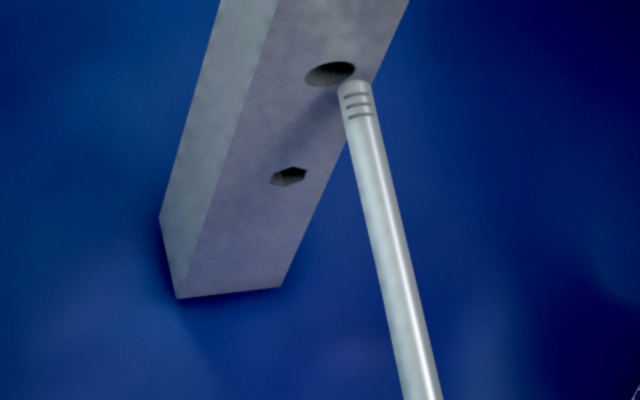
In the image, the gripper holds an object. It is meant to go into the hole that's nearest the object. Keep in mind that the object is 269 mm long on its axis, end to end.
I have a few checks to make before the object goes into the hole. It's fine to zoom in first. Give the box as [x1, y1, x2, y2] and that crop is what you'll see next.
[300, 60, 450, 210]
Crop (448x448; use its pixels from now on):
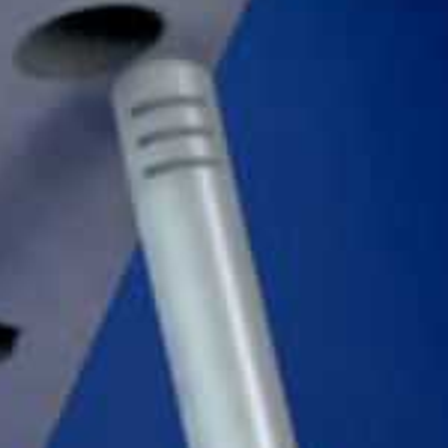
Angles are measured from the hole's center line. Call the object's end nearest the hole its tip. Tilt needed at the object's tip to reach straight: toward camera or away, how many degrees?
Away, 5.0°
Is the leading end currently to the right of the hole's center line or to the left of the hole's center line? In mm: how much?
Right, 4.3 mm
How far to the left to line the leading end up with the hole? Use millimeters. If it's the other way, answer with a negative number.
4.3
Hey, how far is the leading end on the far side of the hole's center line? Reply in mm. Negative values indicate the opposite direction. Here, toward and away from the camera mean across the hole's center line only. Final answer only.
2.5
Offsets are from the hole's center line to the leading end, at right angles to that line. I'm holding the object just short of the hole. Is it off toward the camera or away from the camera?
It's off away from the camera.
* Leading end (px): (158, 73)
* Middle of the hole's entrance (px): (91, 40)
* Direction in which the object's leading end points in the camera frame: [-0.22, -0.91, 0.36]
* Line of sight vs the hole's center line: 59.8 degrees
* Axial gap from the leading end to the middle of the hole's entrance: 3.0 mm
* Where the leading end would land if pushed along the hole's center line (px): (149, 41)
